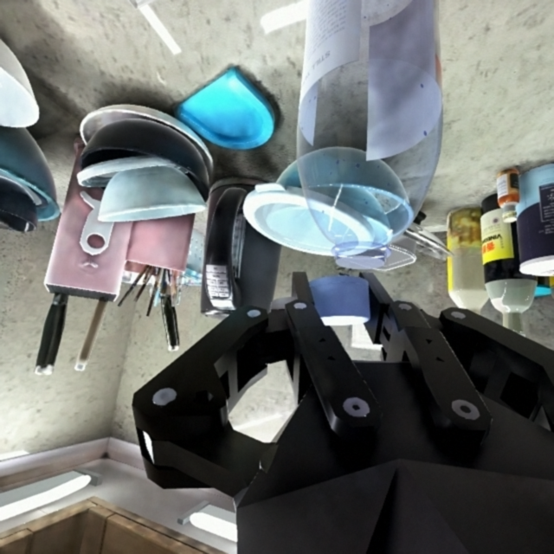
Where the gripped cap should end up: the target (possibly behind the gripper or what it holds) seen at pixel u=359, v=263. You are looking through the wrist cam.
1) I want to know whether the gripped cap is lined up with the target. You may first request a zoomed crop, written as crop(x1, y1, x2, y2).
crop(240, 200, 410, 370)
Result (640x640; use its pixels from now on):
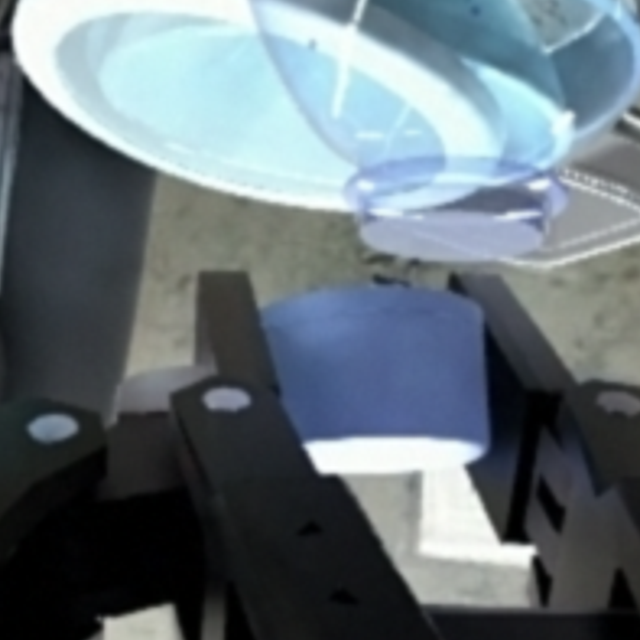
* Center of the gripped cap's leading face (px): (364, 318)
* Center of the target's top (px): (449, 238)
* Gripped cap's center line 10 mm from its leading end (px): (368, 392)
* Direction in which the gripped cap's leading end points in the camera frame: [0.00, -0.96, 0.29]
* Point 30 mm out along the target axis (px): (441, 454)
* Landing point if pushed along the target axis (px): (370, 220)
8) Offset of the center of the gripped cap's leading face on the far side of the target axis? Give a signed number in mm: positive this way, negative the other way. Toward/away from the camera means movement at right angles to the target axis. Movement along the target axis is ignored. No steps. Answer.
-7
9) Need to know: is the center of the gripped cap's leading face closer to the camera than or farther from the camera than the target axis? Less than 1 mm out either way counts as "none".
Closer
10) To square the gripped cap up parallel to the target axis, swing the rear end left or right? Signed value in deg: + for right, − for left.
-6
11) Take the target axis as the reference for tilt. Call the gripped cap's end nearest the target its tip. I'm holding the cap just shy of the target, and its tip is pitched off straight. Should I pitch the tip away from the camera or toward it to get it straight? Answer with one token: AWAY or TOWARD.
TOWARD
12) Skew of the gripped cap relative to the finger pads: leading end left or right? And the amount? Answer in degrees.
0 degrees
